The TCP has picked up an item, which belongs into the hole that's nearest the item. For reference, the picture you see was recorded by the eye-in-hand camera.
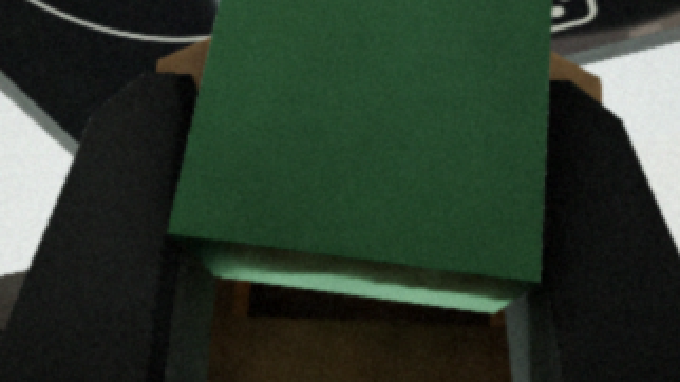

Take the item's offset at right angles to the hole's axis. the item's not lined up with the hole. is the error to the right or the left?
to the left
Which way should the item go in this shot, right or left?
It should go right.
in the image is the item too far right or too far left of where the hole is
too far left
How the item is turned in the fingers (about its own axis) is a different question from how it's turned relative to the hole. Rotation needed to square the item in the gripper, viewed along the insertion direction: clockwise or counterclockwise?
Counterclockwise
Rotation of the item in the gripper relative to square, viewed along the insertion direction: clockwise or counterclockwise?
Clockwise
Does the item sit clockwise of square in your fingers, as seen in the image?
Yes
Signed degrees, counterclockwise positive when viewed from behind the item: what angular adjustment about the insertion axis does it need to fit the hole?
+5
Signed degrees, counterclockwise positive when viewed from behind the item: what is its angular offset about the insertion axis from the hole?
-5
